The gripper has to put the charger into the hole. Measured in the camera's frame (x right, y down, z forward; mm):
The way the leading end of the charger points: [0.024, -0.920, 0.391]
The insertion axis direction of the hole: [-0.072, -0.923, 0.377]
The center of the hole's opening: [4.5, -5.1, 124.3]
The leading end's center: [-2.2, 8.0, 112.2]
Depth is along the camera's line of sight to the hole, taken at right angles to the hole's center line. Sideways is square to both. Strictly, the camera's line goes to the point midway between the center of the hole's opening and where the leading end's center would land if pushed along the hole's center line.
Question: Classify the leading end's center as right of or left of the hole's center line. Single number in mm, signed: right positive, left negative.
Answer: -8

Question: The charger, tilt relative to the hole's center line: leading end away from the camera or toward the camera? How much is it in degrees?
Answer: Away, 1 degree

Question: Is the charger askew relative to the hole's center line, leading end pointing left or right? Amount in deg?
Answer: Right, 5 degrees

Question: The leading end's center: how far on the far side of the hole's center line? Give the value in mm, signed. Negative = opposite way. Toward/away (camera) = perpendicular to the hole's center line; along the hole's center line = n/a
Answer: -7
